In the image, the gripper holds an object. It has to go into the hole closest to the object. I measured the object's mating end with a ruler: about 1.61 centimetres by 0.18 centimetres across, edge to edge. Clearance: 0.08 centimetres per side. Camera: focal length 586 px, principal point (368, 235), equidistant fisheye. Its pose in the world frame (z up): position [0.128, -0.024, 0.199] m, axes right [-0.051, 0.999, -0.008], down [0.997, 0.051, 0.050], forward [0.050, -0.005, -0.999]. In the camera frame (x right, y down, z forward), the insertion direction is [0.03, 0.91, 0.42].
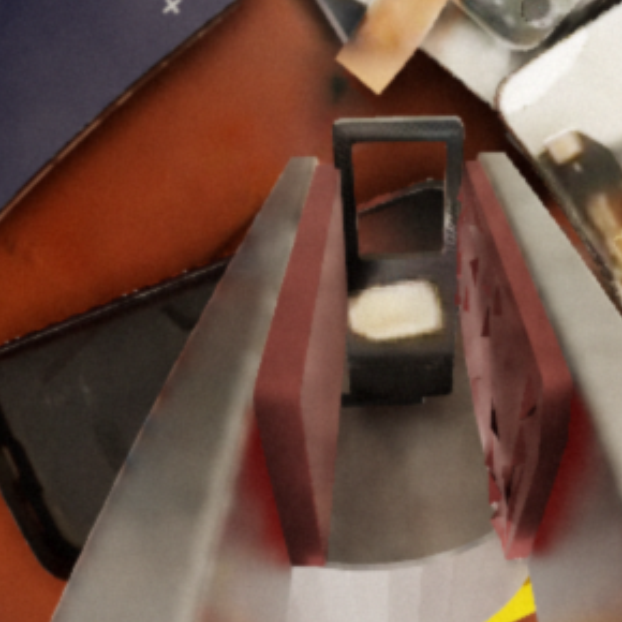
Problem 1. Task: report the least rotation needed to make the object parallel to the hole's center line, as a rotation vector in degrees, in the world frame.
[0, -4, -1]
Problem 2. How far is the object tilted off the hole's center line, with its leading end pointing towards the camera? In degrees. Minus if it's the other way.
-4
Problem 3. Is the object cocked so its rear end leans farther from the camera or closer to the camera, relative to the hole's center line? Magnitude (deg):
4 degrees closer
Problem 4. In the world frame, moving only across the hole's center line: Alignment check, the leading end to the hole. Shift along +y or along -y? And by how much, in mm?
5.2 mm -y
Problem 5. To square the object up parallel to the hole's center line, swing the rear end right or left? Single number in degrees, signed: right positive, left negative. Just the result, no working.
1
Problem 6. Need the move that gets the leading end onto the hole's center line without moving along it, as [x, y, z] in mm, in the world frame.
[0.1, -5.2, -0.8]
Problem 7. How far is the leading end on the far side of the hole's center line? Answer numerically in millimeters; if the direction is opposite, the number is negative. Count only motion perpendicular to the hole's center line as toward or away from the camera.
-0.8
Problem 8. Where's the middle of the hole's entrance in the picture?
(368, 399)
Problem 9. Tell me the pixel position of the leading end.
(401, 396)
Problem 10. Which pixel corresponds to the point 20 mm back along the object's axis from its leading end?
(399, 292)
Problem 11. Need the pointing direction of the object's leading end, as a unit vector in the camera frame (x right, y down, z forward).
[0.05, 0.88, 0.47]
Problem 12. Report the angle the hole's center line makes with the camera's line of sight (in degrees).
49
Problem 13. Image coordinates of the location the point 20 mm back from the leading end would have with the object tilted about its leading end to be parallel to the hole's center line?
(401, 287)
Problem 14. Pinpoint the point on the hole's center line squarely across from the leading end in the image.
(368, 394)
